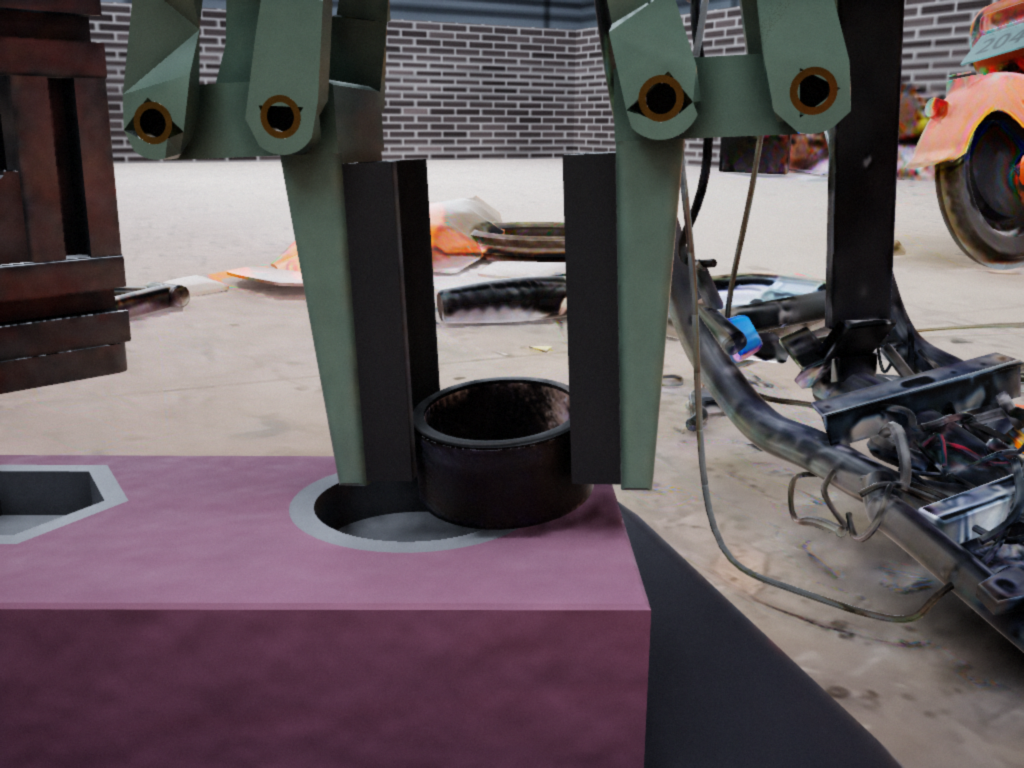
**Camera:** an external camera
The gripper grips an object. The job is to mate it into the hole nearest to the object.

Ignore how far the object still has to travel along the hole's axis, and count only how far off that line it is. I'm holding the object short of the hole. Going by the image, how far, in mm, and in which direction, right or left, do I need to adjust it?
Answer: 15.6 mm, left
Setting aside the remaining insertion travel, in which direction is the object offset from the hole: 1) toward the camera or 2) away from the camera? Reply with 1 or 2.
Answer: 1
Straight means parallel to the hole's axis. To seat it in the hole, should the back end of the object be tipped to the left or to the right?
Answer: right
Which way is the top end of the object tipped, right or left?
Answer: It's tipped left.
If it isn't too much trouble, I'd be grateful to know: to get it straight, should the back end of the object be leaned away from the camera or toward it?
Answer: Away
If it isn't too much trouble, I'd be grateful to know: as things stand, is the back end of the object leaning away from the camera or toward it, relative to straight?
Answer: Toward
